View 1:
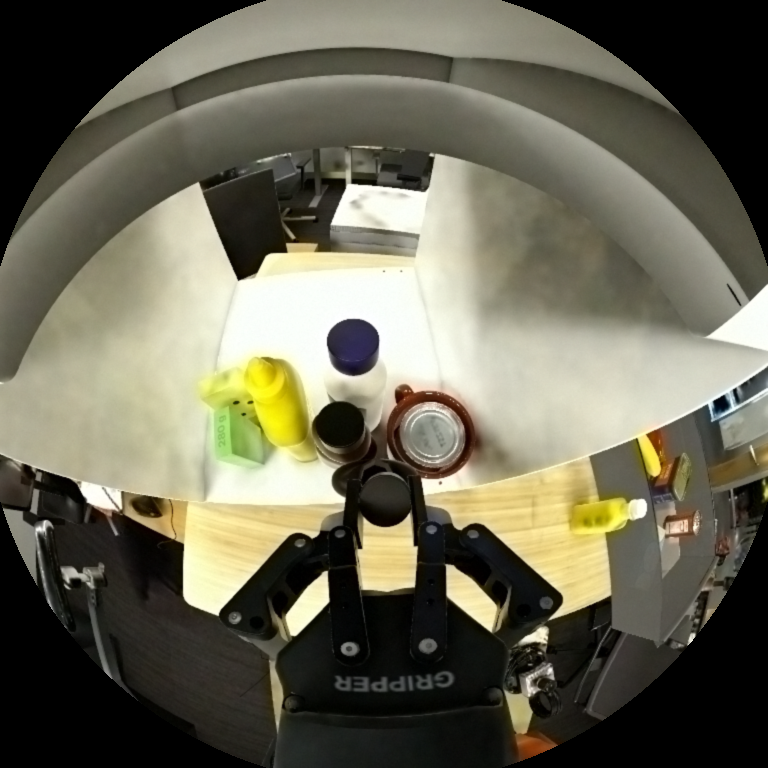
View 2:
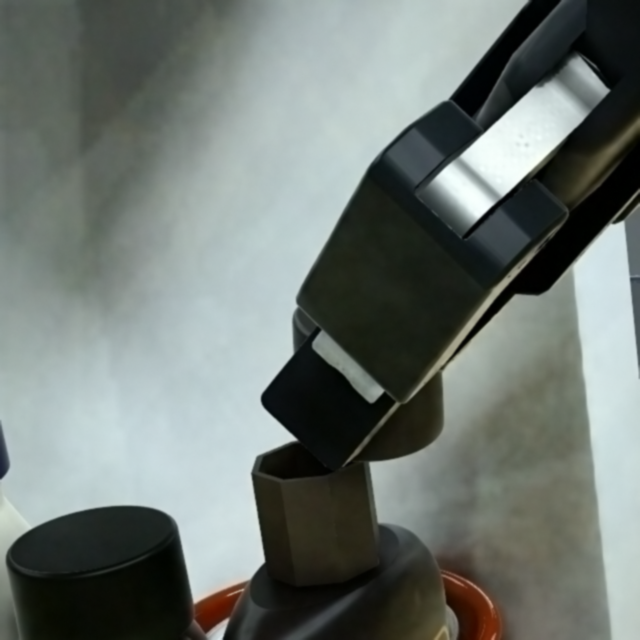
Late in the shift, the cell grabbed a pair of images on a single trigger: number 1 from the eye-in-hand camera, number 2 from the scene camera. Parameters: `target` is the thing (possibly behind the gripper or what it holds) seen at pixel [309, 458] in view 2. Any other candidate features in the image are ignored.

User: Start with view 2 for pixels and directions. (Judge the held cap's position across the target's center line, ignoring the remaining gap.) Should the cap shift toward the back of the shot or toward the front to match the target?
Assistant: Toward the back
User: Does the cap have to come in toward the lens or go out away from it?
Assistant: out
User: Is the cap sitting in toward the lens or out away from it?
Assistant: in
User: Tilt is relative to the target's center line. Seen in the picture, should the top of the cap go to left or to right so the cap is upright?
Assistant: left
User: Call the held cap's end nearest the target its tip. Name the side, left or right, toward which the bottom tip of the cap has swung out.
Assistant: left
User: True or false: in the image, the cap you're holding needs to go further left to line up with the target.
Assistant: True
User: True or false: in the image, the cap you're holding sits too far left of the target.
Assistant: False
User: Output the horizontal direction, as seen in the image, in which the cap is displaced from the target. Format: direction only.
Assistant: right
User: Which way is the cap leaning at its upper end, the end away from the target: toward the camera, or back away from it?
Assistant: Toward the camera
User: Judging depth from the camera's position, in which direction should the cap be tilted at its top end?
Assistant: Away from the camera's position
